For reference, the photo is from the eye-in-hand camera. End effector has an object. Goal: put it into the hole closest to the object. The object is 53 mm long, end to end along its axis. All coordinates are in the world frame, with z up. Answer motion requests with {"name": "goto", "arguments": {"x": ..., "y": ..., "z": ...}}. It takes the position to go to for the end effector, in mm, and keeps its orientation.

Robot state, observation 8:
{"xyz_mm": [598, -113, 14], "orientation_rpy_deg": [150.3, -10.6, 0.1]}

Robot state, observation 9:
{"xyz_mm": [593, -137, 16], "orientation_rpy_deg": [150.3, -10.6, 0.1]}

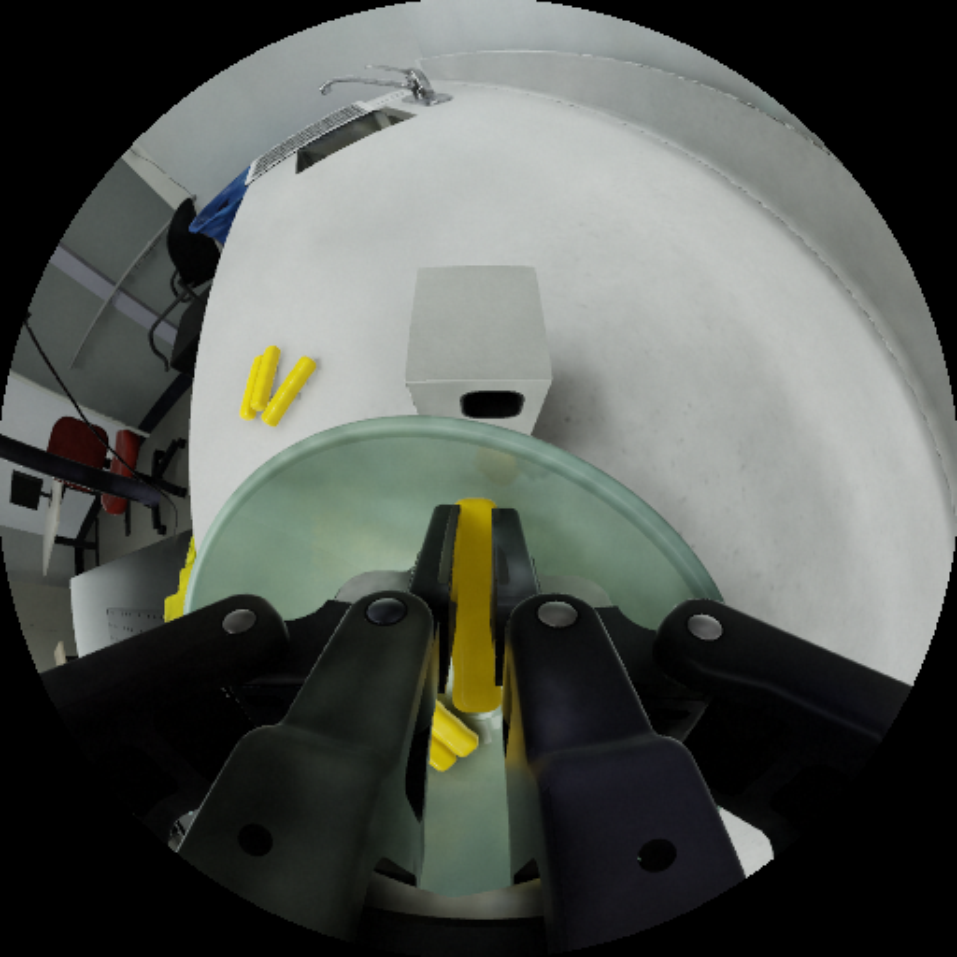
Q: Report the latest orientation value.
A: [150.3, -10.6, 0.1]

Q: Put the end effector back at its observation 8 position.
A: {"name": "goto", "arguments": {"x": 598, "y": -113, "z": 14}}
